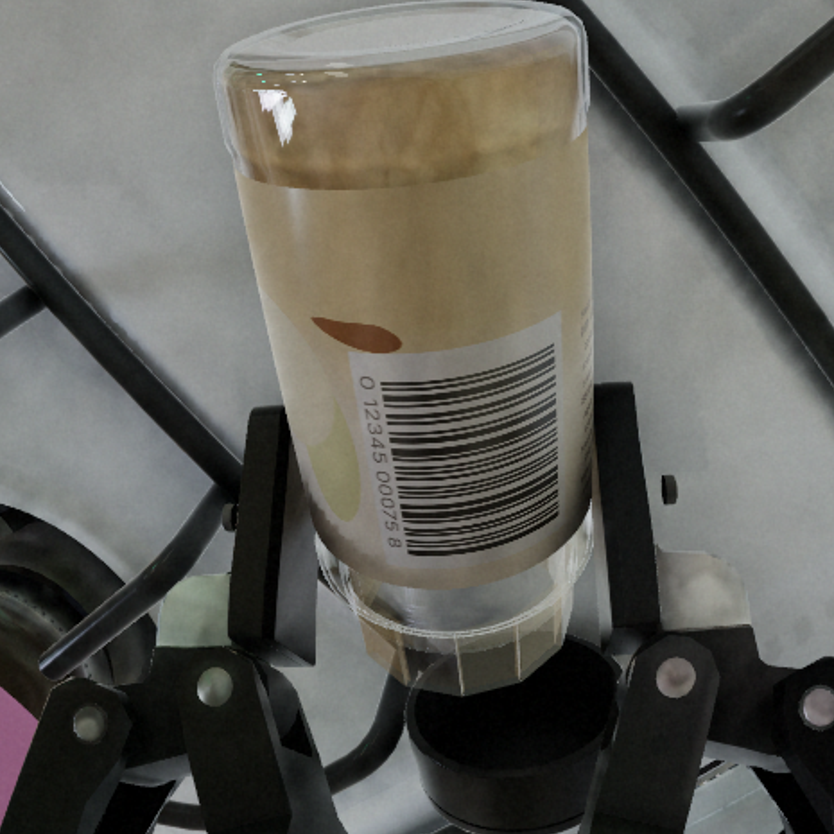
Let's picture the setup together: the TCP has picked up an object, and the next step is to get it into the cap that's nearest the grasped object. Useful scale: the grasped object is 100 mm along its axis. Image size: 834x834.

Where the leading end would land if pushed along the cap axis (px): (482, 708)
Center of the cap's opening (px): (516, 696)
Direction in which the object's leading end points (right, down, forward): [0.11, 0.87, 0.49]

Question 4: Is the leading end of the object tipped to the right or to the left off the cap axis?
Left

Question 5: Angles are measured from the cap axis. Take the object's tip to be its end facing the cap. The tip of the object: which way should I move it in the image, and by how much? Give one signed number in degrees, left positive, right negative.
-3°
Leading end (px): (464, 611)
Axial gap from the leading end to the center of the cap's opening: 23.9 mm

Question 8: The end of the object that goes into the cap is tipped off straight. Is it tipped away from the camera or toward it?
away

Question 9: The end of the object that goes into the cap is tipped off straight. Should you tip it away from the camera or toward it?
toward
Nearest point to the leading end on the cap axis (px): (501, 599)

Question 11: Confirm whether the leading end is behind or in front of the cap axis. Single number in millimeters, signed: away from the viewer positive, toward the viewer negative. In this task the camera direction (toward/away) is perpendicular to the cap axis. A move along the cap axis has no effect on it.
-1.7
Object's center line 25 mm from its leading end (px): (452, 506)
